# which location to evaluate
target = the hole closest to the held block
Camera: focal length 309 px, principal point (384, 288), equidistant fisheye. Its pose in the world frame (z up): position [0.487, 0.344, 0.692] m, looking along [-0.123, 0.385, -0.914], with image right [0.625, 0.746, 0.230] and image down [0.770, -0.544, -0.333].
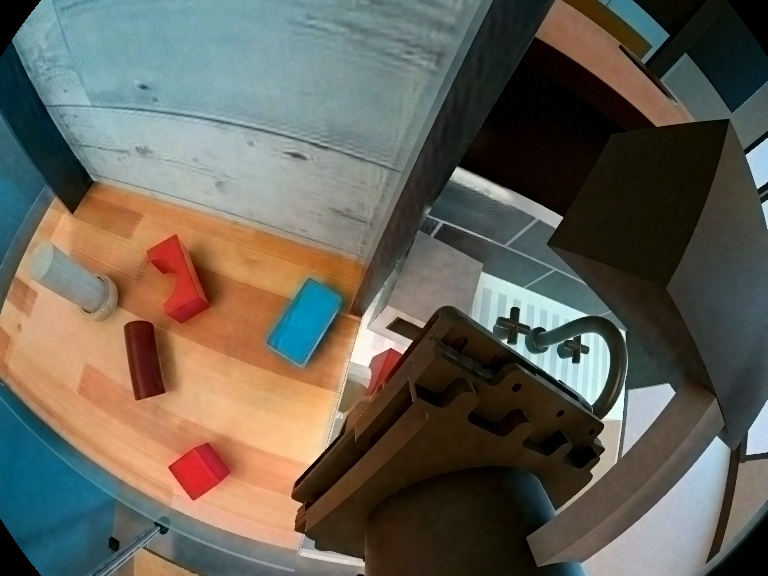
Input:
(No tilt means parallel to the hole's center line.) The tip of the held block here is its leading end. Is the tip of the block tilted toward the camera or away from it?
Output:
away
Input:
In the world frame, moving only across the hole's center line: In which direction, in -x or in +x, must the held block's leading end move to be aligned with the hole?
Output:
+x
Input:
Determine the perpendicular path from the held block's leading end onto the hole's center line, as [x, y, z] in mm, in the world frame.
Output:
[1.5, 0.8, 0.6]
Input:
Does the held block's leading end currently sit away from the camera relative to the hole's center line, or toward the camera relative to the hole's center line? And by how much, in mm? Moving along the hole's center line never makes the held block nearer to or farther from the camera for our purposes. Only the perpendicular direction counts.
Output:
Can't tell exactly from this view: somewhere between 5 mm toward and 5 mm away. A closer look or another angle would help.
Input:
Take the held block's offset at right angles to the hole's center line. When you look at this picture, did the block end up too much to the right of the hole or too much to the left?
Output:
left
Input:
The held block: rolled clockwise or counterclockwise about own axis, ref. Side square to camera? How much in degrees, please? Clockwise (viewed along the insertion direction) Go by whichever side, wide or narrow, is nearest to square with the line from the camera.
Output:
clockwise, 22 deg
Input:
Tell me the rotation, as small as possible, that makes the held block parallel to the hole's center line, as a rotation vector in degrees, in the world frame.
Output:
[8, 4, 2]
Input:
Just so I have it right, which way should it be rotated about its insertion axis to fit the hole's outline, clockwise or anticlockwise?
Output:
Anticlockwise
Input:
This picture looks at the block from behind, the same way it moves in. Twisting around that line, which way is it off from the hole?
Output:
Clockwise.
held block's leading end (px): (400, 362)
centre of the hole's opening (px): (414, 333)
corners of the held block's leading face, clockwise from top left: (372, 356), (391, 346), (429, 368), (407, 375)
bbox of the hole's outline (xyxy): [387, 318, 443, 346]
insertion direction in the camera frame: [0.37, -0.84, 0.40]
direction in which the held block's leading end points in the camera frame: [0.36, -0.76, 0.54]
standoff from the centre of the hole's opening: 22 mm
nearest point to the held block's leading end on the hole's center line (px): (402, 363)
